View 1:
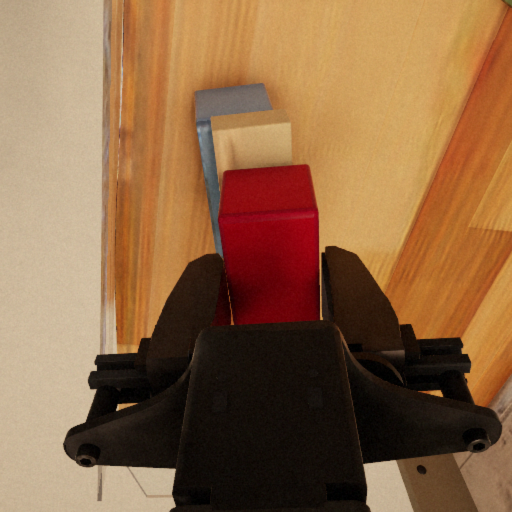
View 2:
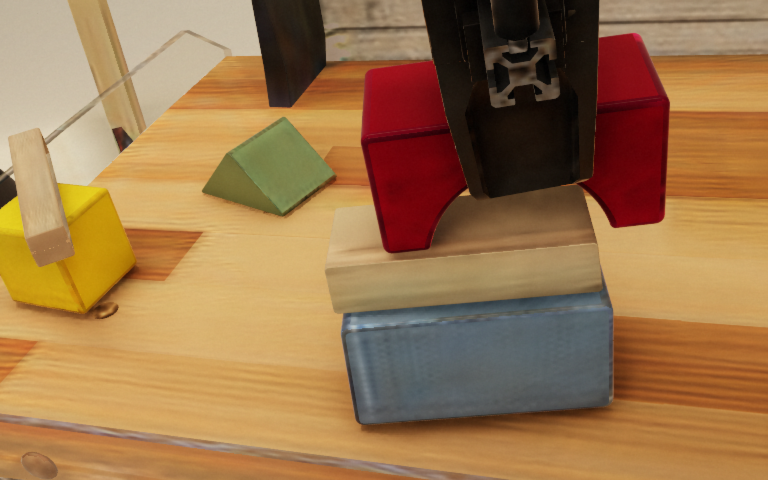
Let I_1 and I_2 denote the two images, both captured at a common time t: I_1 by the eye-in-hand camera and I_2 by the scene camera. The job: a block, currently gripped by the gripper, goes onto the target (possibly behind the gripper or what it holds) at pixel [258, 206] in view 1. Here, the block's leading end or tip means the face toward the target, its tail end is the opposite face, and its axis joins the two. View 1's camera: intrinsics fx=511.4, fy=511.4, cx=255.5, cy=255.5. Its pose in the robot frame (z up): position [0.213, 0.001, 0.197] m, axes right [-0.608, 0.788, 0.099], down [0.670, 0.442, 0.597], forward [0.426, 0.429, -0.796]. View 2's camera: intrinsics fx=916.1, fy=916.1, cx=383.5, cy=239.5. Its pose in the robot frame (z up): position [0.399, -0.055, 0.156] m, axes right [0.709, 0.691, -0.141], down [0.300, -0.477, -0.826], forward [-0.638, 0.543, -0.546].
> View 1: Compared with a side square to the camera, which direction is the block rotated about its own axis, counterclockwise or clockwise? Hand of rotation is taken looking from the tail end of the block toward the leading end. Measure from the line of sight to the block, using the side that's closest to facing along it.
counterclockwise
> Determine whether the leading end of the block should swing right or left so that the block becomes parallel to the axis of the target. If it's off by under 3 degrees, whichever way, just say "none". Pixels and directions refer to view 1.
left
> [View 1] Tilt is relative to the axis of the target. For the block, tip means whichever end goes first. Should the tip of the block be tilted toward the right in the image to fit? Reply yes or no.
no
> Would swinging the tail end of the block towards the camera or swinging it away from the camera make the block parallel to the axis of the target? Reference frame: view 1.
away
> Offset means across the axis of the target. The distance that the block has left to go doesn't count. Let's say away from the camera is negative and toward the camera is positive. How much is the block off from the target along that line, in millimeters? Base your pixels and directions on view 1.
-14.0 mm
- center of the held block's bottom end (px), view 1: [272, 239]
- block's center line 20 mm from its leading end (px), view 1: [273, 274]
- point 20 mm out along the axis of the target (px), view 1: [264, 239]
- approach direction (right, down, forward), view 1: [-0.10, -0.60, 0.80]
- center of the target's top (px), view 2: [457, 223]
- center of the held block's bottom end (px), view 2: [516, 201]
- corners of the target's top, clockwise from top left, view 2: [333, 206], [583, 181], [599, 243], [322, 268]
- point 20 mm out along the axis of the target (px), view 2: [448, 145]
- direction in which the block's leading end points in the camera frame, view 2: [0.16, 0.77, 0.62]
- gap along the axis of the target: 1.8 mm
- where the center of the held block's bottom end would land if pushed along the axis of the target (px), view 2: [516, 208]
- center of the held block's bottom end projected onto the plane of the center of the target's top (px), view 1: [271, 237]
